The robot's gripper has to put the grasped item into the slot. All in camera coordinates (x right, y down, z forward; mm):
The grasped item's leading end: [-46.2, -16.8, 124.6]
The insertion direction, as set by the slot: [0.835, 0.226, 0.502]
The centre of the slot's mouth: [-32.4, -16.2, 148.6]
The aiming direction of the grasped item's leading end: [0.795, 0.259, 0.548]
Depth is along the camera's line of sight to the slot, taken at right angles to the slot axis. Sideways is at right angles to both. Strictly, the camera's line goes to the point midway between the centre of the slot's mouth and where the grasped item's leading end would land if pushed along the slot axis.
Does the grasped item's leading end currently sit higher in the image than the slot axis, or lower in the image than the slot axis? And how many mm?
lower, 2.5 mm
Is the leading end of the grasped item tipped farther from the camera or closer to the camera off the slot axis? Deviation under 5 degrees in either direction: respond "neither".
neither
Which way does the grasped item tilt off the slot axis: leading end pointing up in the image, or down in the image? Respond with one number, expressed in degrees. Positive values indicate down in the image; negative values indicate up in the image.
3
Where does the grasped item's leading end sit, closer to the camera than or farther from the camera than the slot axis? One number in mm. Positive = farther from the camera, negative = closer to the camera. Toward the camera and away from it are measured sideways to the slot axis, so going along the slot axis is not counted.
-14.1
